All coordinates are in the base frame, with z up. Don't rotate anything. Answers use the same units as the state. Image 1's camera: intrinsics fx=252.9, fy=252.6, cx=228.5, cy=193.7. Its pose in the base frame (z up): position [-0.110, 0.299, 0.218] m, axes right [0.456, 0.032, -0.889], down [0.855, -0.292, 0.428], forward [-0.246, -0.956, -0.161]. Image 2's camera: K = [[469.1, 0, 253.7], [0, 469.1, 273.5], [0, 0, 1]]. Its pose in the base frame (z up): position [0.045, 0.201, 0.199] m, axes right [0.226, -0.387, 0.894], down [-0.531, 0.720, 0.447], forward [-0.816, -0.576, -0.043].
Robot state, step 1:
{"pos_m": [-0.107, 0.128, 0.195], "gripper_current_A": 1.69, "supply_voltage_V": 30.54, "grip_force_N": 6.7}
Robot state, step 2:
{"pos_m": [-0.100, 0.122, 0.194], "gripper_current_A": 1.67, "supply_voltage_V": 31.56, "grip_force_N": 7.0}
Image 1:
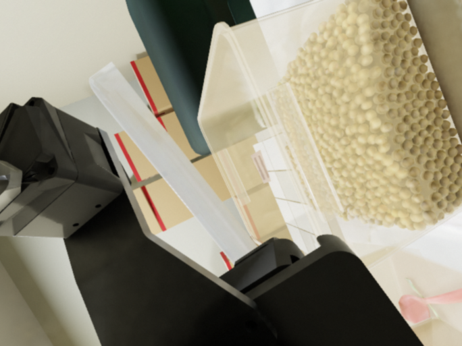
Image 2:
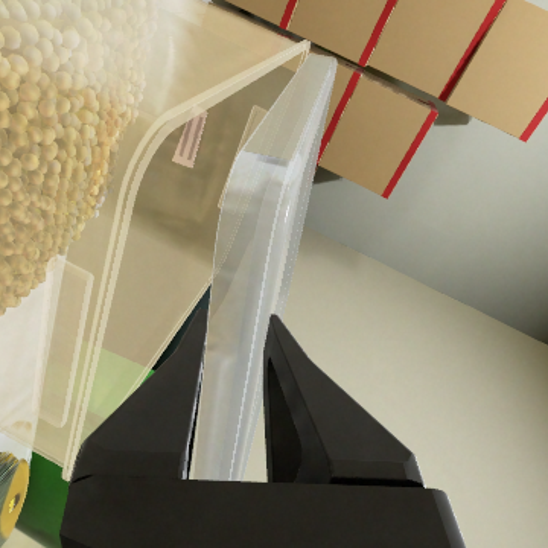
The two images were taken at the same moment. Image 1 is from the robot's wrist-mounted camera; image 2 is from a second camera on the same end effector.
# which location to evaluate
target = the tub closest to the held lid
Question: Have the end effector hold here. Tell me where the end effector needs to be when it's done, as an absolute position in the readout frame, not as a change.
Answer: [-0.100, 0.122, 0.194]
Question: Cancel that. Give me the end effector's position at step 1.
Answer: [-0.107, 0.128, 0.195]
